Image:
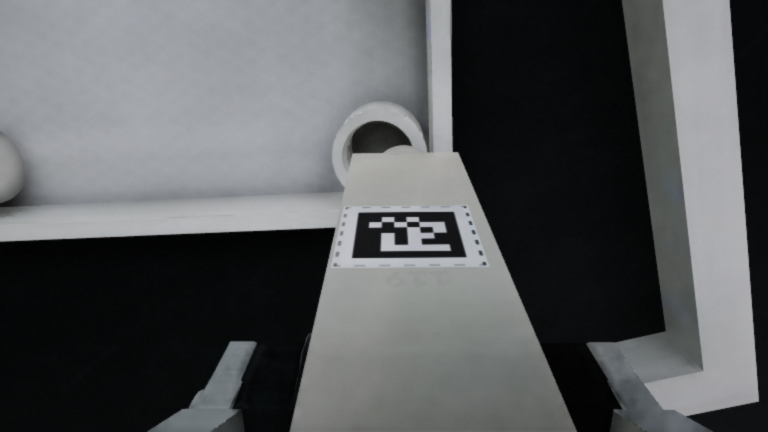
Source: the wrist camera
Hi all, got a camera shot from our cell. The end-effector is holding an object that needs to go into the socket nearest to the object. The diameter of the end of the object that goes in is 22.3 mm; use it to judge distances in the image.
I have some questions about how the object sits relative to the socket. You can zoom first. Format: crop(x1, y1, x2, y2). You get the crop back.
crop(290, 70, 520, 300)
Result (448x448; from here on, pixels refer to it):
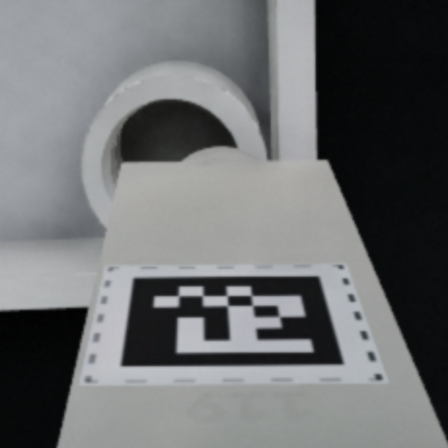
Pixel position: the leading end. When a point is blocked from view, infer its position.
(220, 200)
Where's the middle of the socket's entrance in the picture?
(171, 169)
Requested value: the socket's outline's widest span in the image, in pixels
139 px
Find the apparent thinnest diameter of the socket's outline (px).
135 px
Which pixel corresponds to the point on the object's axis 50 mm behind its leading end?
(229, 328)
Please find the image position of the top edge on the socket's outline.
(171, 98)
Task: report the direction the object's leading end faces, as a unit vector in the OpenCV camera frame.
[0.01, -0.40, 0.91]
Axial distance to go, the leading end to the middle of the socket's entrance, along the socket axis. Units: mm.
Hard to tell from nearly end-on: about 0 to 7 mm. A look from the side would help.
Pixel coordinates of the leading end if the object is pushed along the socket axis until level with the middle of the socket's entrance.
(220, 198)
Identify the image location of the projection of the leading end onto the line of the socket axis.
(171, 171)
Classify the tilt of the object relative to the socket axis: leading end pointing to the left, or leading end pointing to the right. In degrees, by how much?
Left, 1 degree
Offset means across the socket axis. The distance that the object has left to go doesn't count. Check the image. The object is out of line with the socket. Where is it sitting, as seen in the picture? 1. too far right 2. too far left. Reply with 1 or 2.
1
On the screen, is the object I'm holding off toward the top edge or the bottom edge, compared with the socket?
bottom
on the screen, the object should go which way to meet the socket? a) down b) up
b
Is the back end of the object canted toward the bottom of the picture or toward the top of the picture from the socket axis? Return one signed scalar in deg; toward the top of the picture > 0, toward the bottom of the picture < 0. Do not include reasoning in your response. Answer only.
-6
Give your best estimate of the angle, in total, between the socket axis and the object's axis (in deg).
6 degrees
